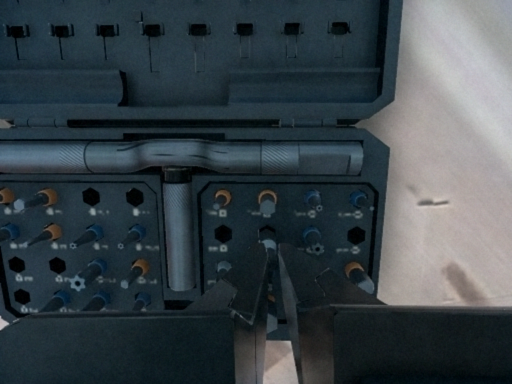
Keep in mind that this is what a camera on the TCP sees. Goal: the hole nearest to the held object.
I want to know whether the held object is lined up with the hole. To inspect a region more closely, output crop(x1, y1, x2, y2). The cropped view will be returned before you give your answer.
crop(210, 180, 310, 280)
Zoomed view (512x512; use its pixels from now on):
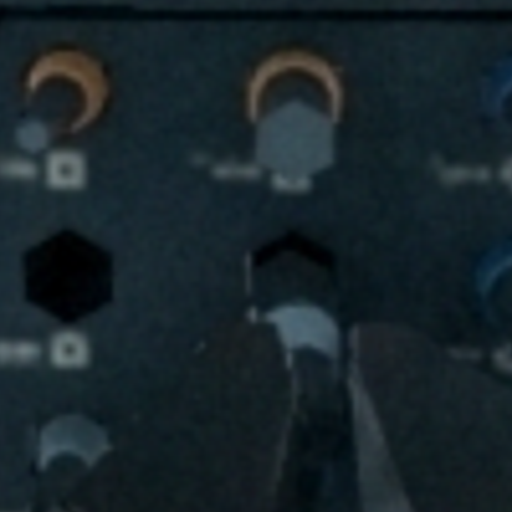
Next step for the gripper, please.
Swing the held object's back end 4° to the left and 5° toward the viewer, pivoting on its leading end. Shift the held object 0.5 mm toward the viewer. Then push it straight in.
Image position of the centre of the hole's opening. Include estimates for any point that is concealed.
(293, 279)
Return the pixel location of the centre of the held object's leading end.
(288, 288)
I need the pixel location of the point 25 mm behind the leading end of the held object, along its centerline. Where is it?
(315, 454)
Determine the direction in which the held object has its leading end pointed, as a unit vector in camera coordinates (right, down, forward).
[-0.03, -0.27, 0.96]
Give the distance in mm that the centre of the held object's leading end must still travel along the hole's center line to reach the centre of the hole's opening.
0.6 mm
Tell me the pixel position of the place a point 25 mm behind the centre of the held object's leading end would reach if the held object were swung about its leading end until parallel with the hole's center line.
(288, 424)
